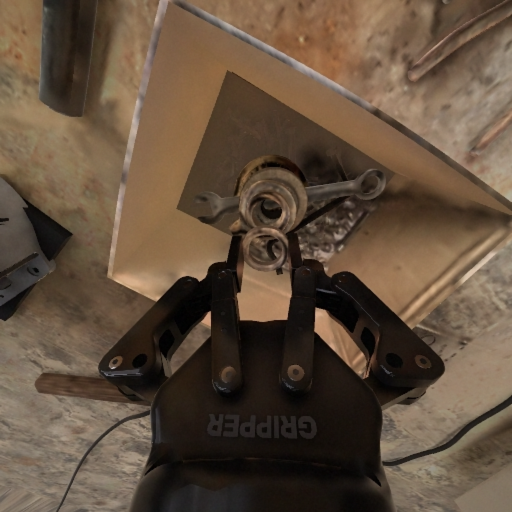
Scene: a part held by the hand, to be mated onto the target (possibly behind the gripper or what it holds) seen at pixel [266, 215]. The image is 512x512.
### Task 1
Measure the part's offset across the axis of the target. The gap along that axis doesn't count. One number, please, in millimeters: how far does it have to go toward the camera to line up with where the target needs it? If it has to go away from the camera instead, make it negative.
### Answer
+19 mm
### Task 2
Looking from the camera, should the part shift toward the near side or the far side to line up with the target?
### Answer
Near side
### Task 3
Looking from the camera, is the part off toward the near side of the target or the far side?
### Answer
Far side
